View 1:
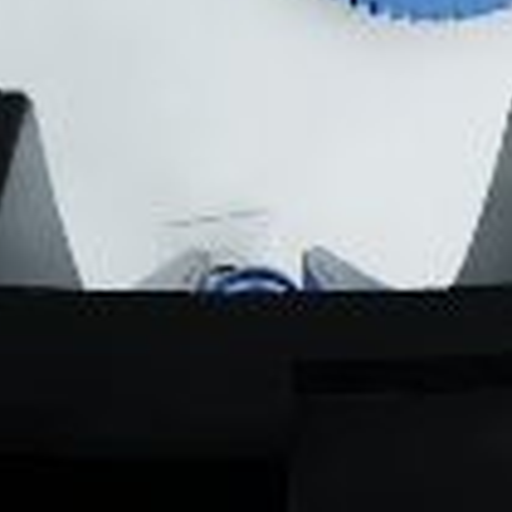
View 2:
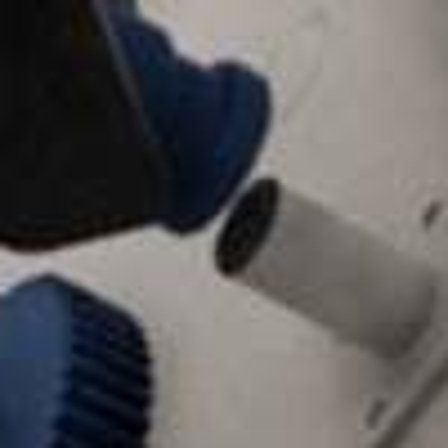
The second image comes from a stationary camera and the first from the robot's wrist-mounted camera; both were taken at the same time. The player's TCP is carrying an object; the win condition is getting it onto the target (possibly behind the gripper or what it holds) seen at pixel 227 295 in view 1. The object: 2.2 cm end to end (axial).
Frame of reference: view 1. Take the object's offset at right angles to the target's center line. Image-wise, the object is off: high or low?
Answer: Low
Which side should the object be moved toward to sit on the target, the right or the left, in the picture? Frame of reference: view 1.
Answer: left
